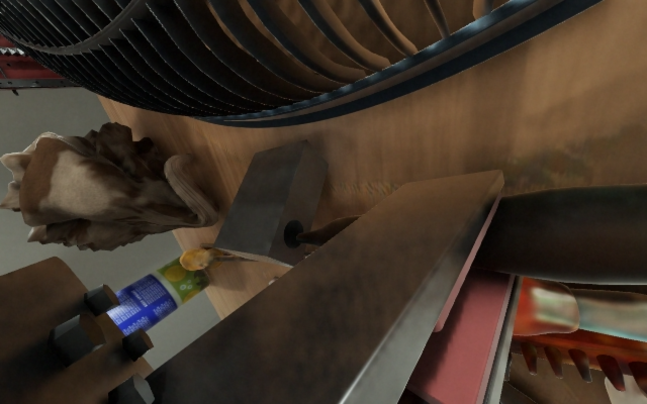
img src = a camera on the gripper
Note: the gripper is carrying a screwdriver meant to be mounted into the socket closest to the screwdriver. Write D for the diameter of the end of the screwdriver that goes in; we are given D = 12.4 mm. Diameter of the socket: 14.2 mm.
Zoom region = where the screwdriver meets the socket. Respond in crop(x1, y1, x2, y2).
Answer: crop(240, 180, 350, 290)
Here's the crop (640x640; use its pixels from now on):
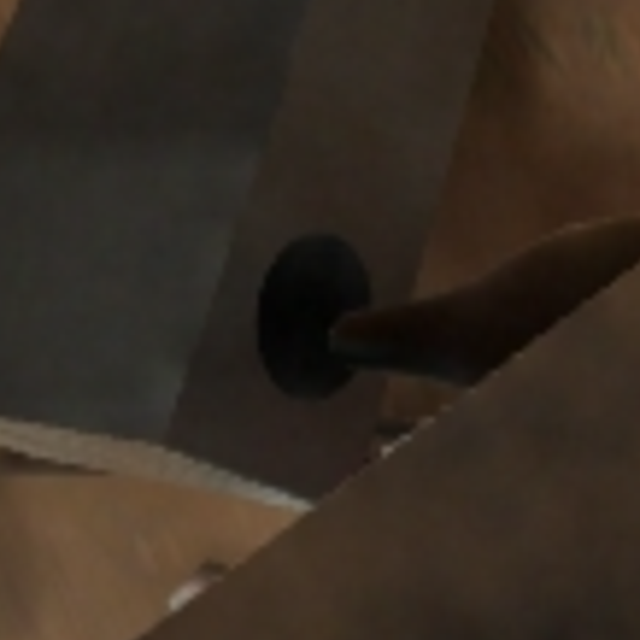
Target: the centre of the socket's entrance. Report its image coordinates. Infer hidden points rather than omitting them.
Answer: (317, 316)
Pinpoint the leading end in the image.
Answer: (344, 339)
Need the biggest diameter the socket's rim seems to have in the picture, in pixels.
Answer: 172
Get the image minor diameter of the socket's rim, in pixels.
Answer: 116
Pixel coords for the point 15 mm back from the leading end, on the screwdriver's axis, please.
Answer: (465, 337)
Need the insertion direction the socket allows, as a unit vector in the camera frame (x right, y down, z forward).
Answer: [-0.81, 0.03, 0.58]
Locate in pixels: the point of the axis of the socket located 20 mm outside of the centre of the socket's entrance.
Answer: (514, 330)
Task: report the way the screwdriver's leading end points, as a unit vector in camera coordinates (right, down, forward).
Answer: [-0.70, 0.13, 0.70]
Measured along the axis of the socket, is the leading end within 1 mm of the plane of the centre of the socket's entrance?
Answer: yes
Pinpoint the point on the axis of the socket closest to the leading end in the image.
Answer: (319, 316)
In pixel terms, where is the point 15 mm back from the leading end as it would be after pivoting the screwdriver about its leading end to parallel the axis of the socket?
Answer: (486, 352)
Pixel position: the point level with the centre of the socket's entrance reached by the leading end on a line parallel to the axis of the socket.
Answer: (342, 339)
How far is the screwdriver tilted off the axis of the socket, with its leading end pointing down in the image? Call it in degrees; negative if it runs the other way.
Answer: 4
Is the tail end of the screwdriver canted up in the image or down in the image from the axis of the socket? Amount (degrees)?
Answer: 4° up
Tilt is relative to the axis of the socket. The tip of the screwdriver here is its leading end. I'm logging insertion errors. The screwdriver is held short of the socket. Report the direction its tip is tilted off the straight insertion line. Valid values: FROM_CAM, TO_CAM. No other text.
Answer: FROM_CAM
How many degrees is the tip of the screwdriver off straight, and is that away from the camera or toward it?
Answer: 10°, away from the camera
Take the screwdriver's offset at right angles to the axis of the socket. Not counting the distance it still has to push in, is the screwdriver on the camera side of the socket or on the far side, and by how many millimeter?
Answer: On the far side, 3.4 mm.
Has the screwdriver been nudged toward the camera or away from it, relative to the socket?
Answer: Away from it
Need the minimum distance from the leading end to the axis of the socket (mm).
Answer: 3.9
